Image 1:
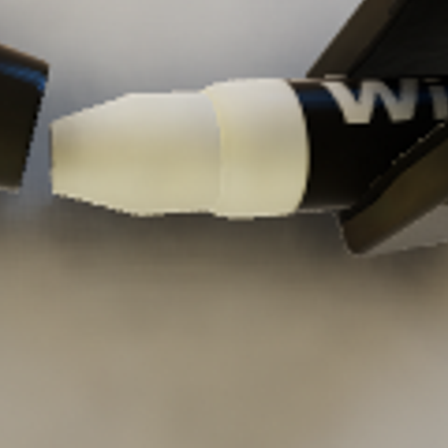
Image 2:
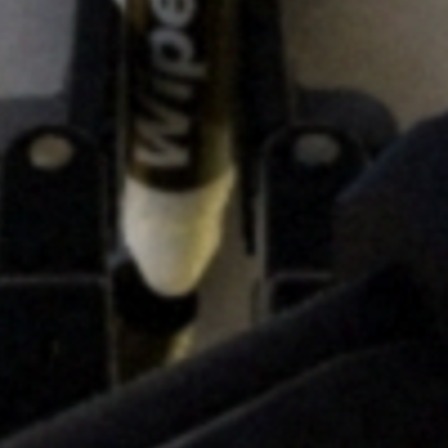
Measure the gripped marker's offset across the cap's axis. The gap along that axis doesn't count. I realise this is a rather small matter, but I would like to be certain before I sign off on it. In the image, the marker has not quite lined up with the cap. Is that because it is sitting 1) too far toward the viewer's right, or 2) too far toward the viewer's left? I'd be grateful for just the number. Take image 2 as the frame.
1

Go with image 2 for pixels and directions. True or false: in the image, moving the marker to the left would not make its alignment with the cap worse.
True

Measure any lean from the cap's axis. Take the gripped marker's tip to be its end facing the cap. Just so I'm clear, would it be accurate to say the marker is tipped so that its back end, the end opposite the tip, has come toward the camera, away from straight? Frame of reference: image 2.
Yes

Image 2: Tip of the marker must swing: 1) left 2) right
1

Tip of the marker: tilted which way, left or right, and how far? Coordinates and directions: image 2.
13° to the right

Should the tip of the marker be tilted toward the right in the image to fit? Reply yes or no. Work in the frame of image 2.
no

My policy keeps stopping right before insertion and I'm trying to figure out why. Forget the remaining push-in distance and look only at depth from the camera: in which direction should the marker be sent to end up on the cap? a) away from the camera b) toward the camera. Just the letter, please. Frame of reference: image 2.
b

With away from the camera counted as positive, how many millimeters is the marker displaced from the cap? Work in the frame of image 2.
2.7 mm
